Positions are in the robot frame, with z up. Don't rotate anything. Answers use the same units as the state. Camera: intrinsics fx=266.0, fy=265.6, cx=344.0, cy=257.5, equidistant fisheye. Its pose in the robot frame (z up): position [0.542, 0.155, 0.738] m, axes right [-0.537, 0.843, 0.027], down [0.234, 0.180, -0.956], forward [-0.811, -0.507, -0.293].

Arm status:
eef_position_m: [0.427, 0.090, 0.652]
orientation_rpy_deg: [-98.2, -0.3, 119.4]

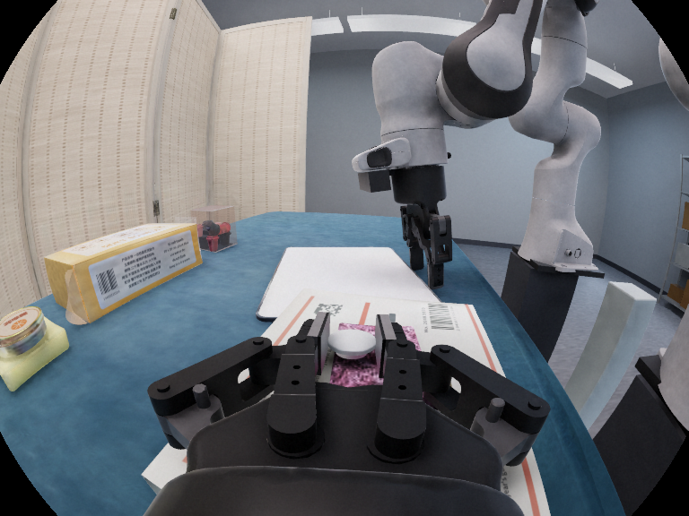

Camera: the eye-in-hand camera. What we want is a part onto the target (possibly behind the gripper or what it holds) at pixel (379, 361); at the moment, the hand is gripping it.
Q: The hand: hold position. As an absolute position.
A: [0.427, 0.090, 0.652]
